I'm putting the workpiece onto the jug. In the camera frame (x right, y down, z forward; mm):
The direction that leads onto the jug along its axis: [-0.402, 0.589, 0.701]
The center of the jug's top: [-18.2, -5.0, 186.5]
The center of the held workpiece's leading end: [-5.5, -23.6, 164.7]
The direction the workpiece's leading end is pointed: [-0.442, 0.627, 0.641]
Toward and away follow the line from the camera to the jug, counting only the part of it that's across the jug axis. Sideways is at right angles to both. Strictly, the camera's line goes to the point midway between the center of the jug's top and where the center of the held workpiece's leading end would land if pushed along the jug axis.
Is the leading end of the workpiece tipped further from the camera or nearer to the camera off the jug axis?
nearer
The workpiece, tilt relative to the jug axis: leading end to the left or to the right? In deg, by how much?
left, 1 degree
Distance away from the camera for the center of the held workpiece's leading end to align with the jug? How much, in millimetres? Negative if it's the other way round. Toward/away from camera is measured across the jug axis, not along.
0
